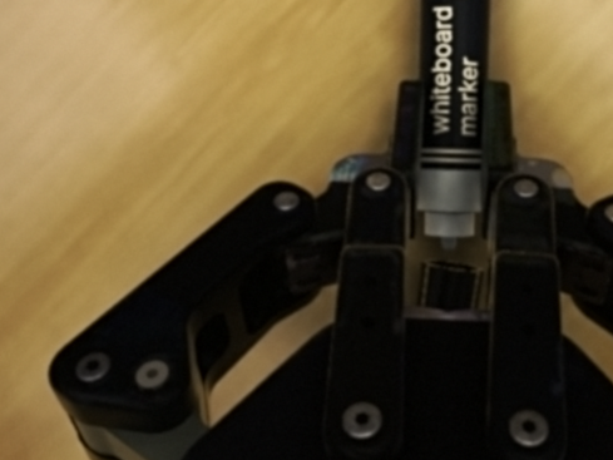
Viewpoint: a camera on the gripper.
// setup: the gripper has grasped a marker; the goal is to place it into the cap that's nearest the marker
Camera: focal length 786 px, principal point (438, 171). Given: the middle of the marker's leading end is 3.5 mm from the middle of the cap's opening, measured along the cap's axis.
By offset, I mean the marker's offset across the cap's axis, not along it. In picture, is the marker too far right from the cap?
No
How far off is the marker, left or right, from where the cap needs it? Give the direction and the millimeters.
2 mm left
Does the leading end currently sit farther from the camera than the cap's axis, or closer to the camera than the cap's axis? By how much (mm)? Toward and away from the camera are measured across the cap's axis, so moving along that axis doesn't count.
Can't tell exactly from this view: probably between 6 mm closer and 5 mm farther. I'd look again from closer, or from another side.
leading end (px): (448, 250)
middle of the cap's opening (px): (452, 265)
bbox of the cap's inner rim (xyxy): [427, 260, 478, 270]
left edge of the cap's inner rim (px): (427, 261)
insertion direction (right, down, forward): [-0.14, 0.99, 0.01]
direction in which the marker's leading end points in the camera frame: [-0.03, 1.00, 0.01]
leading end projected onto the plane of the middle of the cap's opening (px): (446, 263)
